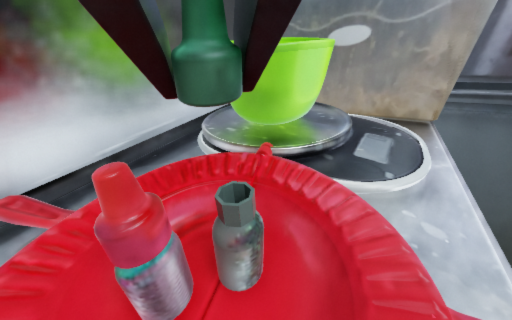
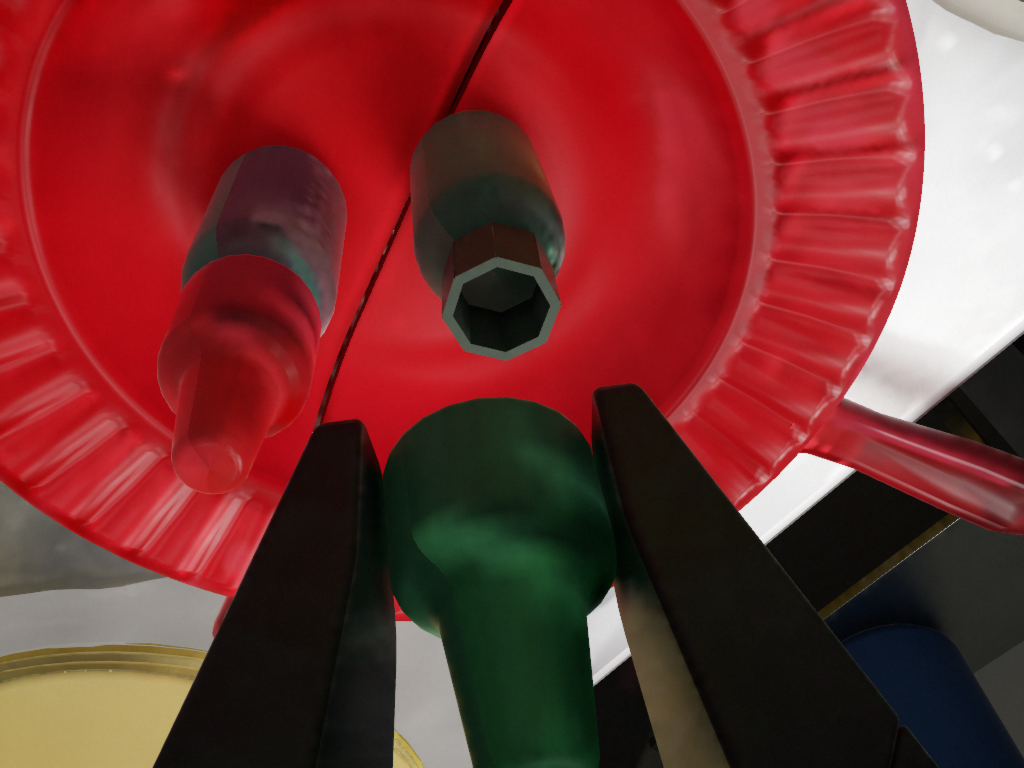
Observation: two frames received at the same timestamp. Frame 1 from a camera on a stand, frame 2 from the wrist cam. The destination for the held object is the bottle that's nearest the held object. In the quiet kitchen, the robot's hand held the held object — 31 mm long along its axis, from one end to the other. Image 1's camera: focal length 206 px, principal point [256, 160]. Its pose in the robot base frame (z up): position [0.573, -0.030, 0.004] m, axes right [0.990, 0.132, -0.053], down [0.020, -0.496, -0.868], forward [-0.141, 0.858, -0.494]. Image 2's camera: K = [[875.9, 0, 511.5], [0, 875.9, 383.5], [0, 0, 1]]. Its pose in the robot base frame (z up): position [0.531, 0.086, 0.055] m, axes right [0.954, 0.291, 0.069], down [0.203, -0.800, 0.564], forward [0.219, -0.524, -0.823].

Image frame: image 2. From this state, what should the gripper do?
Swing the held object's back end 6 degrees to the near side, pivoting on its leading end. Move the held object 3.2 mm right and 3.7 mm to the far side. Then push it straight on.
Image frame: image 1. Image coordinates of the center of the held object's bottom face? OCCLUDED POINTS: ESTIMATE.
[211, 96]
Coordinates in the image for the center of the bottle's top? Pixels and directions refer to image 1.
[234, 192]
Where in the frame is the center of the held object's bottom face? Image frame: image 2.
[488, 468]
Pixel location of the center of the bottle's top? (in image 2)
[501, 310]
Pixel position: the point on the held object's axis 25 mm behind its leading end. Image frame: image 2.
[512, 709]
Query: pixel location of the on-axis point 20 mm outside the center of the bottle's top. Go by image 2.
[511, 396]
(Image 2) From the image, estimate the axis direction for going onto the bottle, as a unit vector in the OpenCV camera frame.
[-0.07, -0.56, 0.82]
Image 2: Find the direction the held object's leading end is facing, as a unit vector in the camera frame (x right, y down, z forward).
[-0.09, -0.65, 0.75]
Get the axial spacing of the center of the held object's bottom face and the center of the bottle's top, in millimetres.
36.8 mm
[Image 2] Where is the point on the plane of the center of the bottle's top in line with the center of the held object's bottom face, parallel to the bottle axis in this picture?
[474, 288]
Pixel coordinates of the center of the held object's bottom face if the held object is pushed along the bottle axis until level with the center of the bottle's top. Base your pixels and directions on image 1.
[225, 188]
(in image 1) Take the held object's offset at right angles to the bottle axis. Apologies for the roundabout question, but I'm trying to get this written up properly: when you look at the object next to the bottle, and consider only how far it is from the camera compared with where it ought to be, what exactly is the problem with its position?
It's too far from the camera
